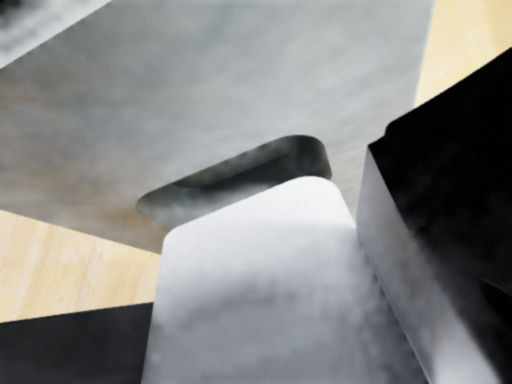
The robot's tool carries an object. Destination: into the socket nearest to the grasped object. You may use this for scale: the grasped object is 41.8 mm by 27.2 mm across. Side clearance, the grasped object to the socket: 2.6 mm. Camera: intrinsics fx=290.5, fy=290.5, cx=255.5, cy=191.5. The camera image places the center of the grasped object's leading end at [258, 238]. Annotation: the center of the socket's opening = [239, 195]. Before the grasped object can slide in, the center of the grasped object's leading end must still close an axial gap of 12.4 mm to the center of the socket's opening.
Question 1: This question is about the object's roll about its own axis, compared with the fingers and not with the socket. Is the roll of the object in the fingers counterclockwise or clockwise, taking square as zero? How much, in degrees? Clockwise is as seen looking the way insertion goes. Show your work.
Across its leading end, its midline runs from [183, 267] to [345, 206]
Square in the fingers, that would run from [183, 267] to [345, 206]
So it's rolled about 0°
=> 0 degrees

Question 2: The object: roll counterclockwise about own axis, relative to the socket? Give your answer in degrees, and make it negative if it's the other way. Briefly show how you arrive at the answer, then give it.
Across its leading end, its midline runs from [183, 267] to [345, 206]
Matched to the socket, that would run from [182, 266] to [345, 207]
So it's rolled about 1° counterclockwise
=> 1

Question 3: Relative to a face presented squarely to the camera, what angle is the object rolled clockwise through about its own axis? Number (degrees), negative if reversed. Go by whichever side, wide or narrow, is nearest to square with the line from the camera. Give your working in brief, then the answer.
Across its leading end, its midline runs from [183, 267] to [345, 206]
Square to the camera, that would run from [170, 251] to [346, 226]
So it's rolled about 20° counterclockwise
=> -20

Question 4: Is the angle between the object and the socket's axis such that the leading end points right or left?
Right

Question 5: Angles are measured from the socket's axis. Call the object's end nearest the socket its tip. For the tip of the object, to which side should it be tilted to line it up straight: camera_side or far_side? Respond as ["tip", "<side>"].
["tip", "camera_side"]

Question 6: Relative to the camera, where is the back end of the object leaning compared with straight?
Toward the camera
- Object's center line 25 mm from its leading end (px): [275, 354]
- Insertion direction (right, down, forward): [-0.22, -0.86, 0.45]
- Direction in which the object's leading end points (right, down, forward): [-0.10, -0.68, 0.73]
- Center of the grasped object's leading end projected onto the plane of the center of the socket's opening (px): [247, 193]
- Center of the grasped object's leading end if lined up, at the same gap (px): [249, 241]
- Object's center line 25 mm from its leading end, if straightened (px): [288, 358]
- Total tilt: 20 degrees
